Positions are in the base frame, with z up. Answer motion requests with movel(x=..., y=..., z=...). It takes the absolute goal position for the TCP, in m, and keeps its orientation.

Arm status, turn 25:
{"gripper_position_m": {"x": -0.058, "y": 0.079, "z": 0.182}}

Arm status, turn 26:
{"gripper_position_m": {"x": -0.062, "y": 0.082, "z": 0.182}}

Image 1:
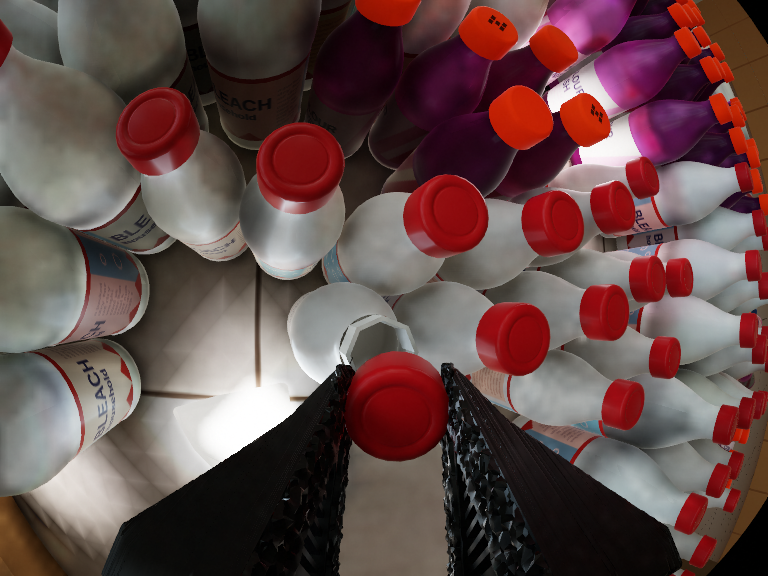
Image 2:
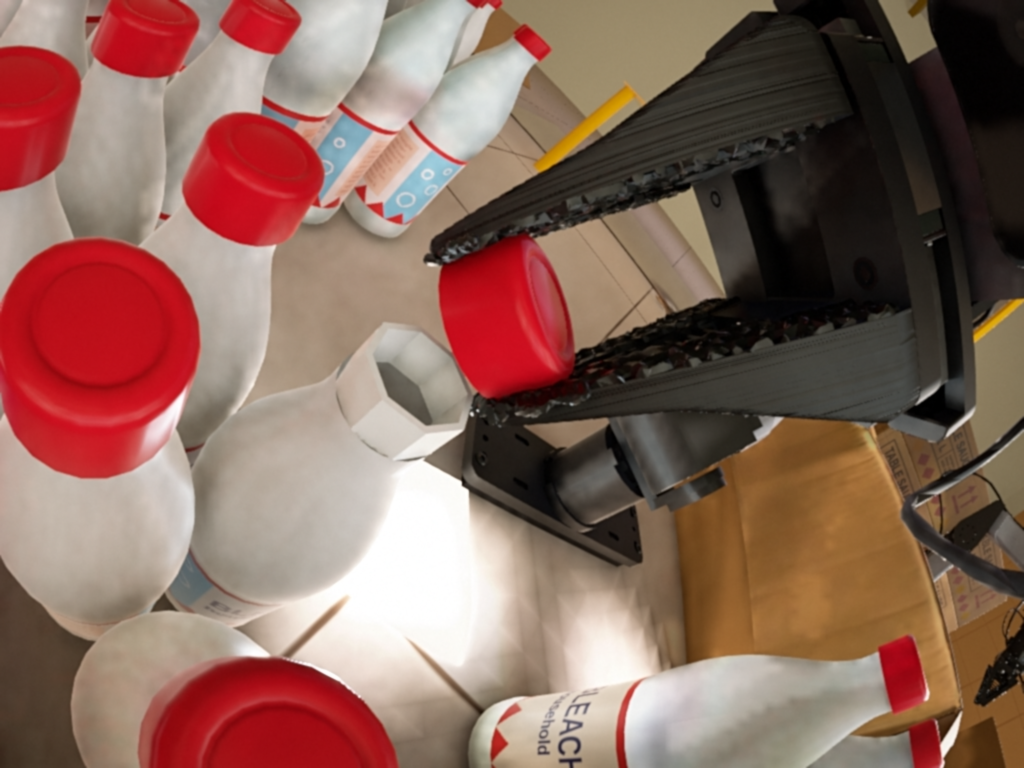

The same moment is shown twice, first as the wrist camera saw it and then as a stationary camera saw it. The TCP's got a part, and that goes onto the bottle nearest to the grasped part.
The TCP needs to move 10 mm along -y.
movel(x=-0.062, y=0.072, z=0.182)
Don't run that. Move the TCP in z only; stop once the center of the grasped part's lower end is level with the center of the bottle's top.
movel(x=-0.062, y=0.082, z=0.174)
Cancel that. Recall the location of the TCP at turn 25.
{"x": -0.058, "y": 0.079, "z": 0.182}
